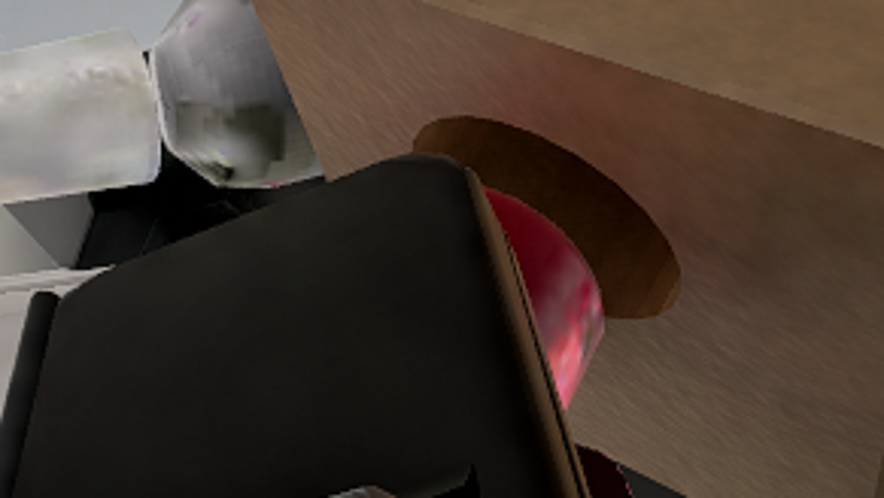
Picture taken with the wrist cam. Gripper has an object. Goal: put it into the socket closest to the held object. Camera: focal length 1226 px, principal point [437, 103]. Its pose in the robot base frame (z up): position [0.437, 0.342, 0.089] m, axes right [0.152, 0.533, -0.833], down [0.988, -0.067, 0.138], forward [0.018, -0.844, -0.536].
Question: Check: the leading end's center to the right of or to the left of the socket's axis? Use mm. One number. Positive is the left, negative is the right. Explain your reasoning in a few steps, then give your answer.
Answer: Leading end at [507, 258], socket at [540, 222]
Gap along the axis ≈ 2.9 mm
Pushed straight in, it lands at [532, 220]
Its miss has a component of 7.6 px to the left
Scale that way ≈ 17.49 px/mm
Offset = 7.6 / 17.49 = 0.4 mm
=> +0.4
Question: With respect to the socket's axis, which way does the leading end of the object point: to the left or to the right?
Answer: right
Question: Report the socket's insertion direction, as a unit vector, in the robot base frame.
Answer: [-0.61, -0.08, -0.79]
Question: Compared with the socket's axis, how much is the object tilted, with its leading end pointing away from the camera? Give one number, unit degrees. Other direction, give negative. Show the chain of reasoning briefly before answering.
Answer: If it were straight, the object would be seen about 65° from end-on
It's seen about 57° from end-on
Its rear end leans 65 - 57 = 8° nearer to the camera, so its leading end points further from the camera
=> +8
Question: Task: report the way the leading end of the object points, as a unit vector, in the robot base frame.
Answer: [-0.50, -0.18, -0.84]
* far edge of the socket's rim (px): [506, 274]
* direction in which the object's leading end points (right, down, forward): [0.53, -0.60, 0.60]
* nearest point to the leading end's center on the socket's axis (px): [515, 261]
